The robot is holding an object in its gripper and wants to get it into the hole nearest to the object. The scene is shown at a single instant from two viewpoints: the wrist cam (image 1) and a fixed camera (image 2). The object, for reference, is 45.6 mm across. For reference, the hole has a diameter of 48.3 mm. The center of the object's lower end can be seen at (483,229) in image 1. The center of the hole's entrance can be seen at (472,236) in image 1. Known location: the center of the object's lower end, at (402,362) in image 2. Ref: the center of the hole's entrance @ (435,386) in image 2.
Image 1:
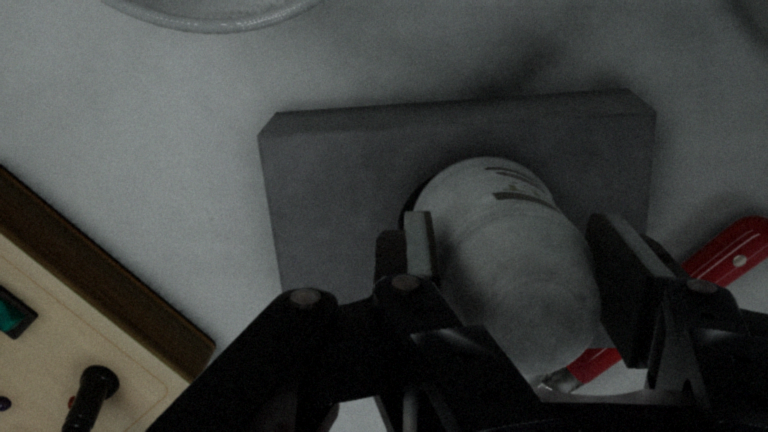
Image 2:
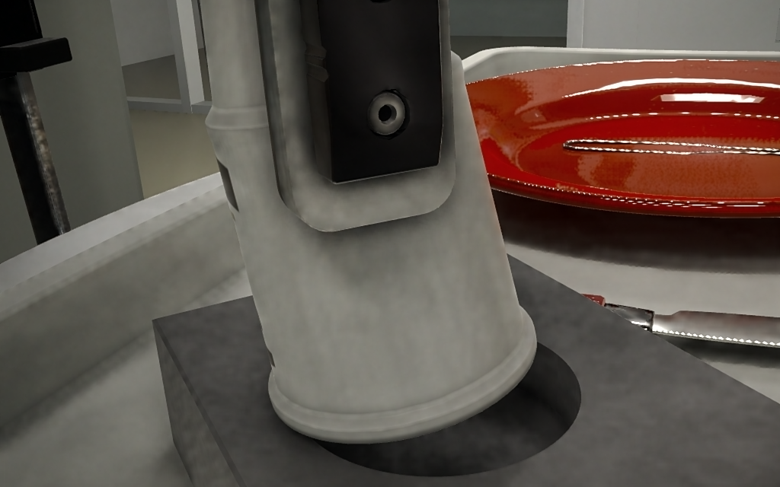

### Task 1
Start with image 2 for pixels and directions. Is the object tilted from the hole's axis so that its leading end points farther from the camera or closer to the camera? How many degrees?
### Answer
Closer, 0.4°

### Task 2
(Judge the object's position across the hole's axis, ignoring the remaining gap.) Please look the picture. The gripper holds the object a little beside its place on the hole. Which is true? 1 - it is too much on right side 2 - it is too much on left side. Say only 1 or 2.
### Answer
2

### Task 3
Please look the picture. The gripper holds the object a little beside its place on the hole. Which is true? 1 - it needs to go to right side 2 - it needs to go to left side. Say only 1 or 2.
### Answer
1

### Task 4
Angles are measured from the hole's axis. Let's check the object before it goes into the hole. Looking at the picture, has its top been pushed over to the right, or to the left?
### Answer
Left

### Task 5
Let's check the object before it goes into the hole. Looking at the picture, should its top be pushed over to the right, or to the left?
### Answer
Right

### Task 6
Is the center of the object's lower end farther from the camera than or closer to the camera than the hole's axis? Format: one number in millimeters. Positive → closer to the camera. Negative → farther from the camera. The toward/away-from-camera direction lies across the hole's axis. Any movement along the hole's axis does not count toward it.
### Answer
-1

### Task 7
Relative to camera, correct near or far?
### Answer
Near

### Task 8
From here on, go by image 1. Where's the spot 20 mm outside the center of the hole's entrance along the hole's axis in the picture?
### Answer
(476,265)

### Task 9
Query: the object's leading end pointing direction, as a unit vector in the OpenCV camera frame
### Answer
[-0.01, -0.25, 0.97]

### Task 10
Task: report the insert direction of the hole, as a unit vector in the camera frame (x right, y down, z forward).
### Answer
[0.06, -0.40, 0.91]

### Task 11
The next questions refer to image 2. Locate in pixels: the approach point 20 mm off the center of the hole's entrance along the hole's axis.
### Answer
(432,279)

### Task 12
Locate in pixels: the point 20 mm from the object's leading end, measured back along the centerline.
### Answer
(375,255)

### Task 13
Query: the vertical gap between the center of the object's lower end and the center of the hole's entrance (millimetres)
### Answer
4 mm

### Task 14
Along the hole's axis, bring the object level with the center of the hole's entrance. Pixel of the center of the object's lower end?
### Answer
(403,384)

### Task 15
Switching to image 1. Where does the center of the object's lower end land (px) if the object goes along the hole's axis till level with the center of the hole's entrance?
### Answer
(482,223)
